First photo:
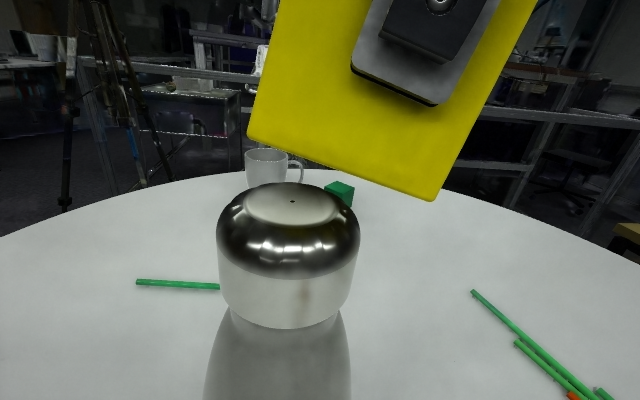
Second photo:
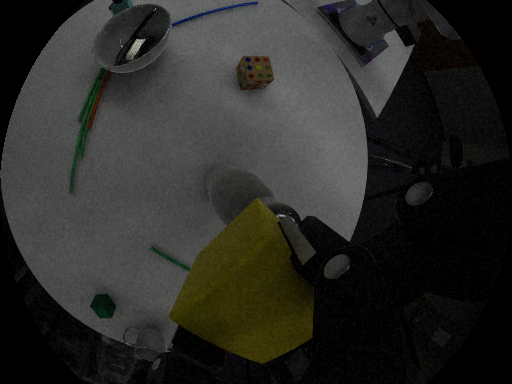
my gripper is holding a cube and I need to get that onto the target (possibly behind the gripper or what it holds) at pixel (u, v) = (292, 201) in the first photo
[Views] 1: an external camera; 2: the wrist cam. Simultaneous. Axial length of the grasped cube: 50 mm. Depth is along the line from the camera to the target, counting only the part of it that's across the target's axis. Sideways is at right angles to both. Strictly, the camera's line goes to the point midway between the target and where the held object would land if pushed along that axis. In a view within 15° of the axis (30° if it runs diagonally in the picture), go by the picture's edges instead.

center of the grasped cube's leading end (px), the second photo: (256, 255)
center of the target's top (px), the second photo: (280, 238)
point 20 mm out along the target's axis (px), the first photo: (297, 133)

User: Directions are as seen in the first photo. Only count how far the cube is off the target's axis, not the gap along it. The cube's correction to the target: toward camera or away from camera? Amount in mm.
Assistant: Toward camera, 16.0 mm.

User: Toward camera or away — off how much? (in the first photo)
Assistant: 16.0 mm away from the camera.
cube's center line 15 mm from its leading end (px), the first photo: (355, 110)
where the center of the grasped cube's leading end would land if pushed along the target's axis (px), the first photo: (334, 184)
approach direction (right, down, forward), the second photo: [-0.32, -0.20, 0.93]
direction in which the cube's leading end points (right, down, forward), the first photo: [-0.33, 0.89, 0.31]
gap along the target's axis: 10.1 mm
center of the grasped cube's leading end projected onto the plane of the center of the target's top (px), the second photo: (251, 247)
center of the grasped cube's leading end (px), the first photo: (338, 156)
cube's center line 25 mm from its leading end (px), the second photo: (259, 282)

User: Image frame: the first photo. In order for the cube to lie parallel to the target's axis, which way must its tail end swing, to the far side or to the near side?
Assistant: near side

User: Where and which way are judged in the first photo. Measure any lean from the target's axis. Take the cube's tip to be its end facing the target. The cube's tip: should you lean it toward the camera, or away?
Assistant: away

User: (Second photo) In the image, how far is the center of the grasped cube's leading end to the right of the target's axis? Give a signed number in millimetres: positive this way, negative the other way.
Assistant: -18.1

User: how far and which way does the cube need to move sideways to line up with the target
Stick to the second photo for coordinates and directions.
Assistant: 18.1 mm right
